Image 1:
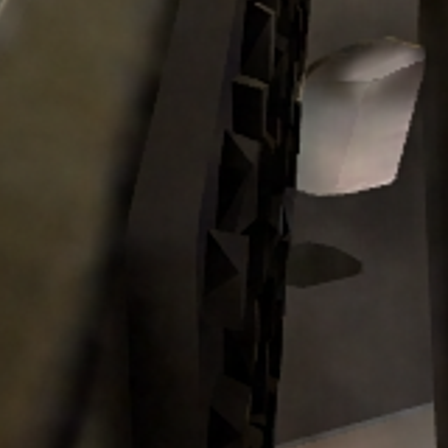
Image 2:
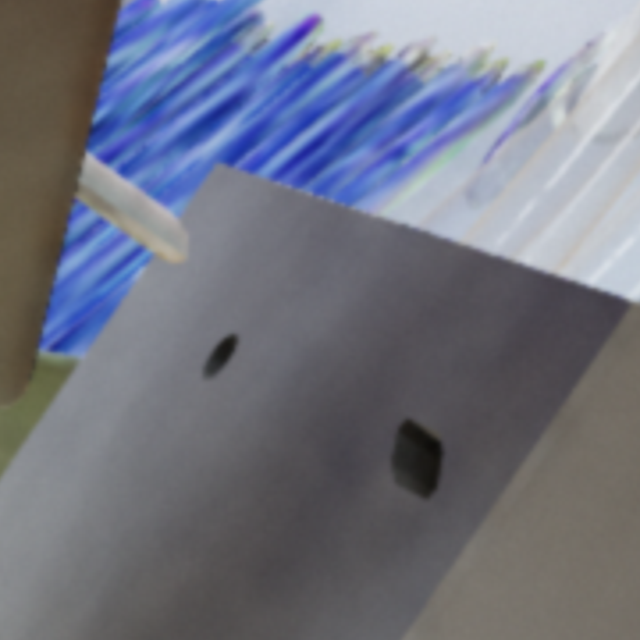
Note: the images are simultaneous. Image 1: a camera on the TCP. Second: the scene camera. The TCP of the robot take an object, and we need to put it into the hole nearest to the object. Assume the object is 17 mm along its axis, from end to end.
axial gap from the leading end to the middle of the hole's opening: 16.3 mm
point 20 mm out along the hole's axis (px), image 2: (97, 230)
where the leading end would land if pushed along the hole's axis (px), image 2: (437, 430)
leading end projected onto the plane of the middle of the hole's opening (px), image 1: (308, 288)
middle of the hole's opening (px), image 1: (305, 264)
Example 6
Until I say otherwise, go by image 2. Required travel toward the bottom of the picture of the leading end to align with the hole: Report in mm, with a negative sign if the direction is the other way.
1.7
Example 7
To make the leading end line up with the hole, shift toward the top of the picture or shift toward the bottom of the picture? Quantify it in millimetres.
1.7 mm down
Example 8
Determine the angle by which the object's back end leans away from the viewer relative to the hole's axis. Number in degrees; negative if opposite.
0.3
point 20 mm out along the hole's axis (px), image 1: (338, 133)
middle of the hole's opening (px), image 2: (416, 458)
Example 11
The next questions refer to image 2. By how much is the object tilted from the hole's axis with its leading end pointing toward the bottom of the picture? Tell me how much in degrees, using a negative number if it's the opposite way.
-0.2
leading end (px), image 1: (335, 185)
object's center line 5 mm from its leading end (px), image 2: (97, 186)
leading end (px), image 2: (180, 245)
